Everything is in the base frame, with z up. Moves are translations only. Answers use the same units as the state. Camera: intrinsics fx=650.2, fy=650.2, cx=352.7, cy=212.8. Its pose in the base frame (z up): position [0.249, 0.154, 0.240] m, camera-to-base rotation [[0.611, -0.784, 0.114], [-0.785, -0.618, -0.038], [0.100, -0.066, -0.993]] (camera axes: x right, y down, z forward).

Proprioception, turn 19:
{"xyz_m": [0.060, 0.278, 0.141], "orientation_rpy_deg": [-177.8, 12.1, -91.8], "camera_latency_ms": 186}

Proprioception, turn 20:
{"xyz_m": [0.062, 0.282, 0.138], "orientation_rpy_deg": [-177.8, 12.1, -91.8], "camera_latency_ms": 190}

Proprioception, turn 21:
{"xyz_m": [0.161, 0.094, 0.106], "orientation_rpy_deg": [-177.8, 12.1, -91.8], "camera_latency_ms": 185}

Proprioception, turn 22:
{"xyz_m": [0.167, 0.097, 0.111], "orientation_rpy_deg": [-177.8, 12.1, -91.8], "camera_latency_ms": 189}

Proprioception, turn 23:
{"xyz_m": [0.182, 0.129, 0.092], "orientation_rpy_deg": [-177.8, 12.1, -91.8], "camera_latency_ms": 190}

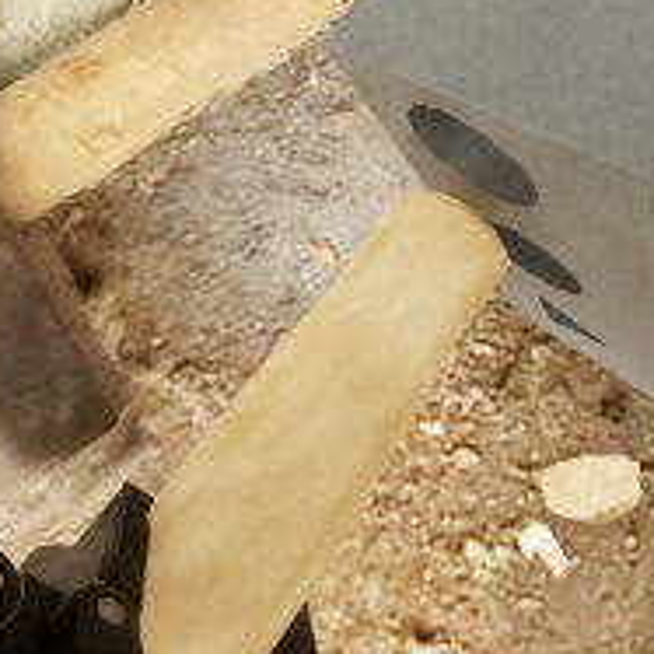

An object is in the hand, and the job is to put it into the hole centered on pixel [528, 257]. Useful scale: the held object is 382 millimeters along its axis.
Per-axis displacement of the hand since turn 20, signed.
[0.120, -0.153, -0.046]
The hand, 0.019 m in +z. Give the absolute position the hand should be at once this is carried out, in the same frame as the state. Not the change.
[0.182, 0.129, 0.111]
